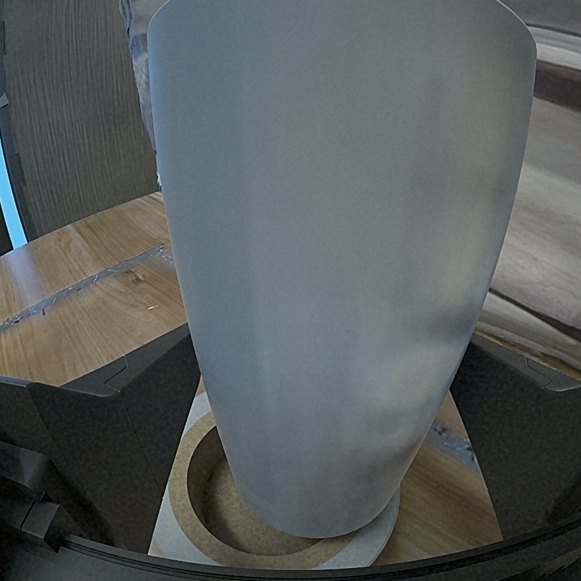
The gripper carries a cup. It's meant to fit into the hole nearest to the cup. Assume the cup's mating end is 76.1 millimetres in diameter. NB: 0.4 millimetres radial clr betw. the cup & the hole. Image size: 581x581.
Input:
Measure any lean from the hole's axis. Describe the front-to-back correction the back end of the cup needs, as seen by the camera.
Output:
Leaning toward the camera
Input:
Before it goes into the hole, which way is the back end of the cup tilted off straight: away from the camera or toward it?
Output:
The back end is tilted 10° away from the camera.
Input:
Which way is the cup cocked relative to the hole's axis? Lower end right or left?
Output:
right
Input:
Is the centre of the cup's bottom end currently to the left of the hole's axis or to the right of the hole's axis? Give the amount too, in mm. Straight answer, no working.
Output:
right, 20.3 mm
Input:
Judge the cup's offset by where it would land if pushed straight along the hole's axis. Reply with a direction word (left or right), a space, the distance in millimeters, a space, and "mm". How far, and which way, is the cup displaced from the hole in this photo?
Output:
right 20.3 mm
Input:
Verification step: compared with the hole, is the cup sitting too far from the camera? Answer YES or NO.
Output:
YES
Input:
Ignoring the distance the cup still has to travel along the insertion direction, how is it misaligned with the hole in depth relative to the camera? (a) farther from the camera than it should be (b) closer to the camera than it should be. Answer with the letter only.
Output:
a
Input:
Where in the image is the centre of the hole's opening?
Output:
(269, 475)
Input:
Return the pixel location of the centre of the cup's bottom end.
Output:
(315, 466)
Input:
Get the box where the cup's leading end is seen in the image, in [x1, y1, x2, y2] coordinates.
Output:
[234, 410, 395, 539]
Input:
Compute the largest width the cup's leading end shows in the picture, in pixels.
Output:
160 px
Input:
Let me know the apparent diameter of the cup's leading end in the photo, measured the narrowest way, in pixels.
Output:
128 px
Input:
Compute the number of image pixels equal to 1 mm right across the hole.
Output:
2.2
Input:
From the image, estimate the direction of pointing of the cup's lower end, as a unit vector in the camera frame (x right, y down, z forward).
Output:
[-0.02, 0.88, 0.48]
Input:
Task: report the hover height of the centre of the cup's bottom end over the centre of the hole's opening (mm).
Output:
7.8 mm
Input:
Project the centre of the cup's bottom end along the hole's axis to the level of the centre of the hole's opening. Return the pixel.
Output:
(314, 473)
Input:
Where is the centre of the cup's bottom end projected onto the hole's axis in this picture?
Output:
(269, 468)
